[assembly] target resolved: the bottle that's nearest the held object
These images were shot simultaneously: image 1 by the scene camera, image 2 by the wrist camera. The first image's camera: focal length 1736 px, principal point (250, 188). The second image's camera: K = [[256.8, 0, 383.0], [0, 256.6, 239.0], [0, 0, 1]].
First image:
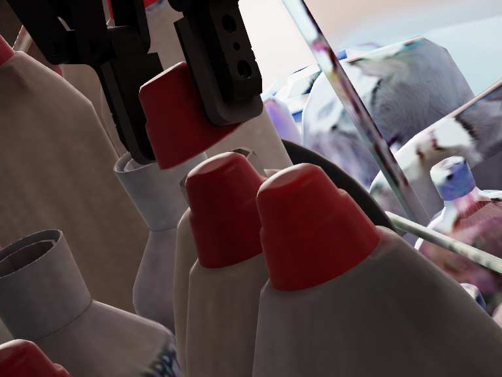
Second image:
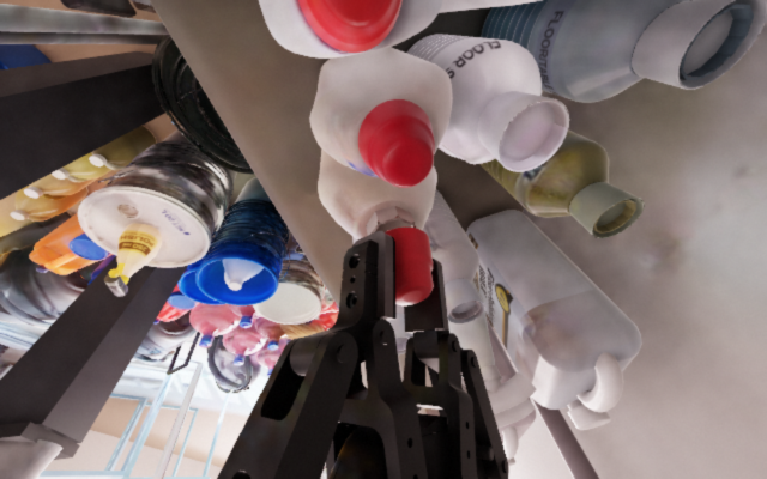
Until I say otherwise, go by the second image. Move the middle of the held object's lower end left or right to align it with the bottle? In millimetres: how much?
0.2 mm left
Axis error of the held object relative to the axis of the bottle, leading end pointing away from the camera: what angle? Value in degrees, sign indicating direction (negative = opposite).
-10
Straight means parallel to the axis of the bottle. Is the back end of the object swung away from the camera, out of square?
Yes
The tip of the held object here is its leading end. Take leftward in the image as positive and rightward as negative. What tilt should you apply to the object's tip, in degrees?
-2°
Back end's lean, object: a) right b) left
a
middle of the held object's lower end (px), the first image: (204, 144)
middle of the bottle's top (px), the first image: (216, 167)
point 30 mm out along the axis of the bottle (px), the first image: (178, 91)
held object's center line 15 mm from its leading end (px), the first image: (181, 107)
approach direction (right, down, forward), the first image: [0.42, 0.85, 0.31]
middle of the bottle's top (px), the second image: (393, 238)
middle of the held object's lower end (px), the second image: (396, 249)
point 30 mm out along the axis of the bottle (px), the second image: (405, 279)
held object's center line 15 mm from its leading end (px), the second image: (404, 272)
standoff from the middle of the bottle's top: 9.1 mm
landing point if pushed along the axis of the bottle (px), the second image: (393, 238)
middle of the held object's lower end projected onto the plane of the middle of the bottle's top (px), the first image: (216, 167)
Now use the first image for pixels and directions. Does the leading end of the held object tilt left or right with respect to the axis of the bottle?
right
